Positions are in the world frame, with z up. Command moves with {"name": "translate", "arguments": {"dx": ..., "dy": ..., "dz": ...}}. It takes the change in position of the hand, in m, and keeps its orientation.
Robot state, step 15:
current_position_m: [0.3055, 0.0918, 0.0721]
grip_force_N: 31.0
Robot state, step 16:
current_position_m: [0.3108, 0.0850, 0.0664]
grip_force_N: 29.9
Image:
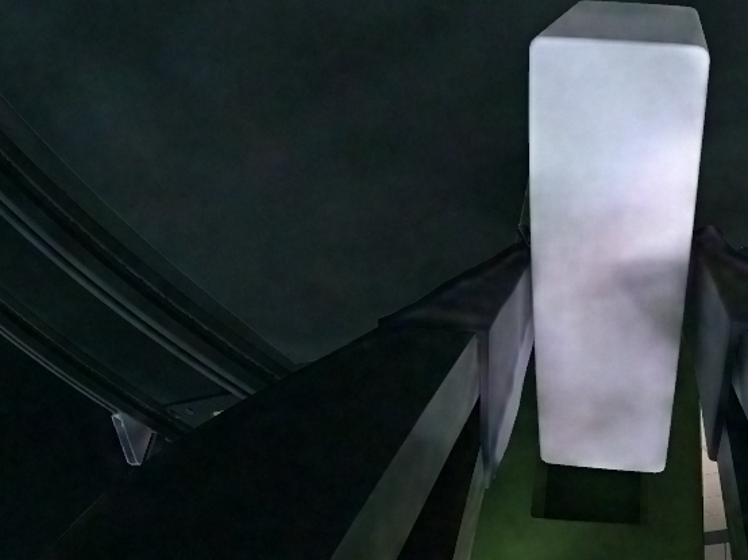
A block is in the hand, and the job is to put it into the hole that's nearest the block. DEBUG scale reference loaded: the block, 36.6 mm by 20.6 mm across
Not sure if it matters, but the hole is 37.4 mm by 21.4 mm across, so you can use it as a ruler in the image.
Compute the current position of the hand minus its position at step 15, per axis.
[0.0053, -0.0068, -0.0057]

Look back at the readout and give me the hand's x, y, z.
[0.3108, 0.0850, 0.0664]
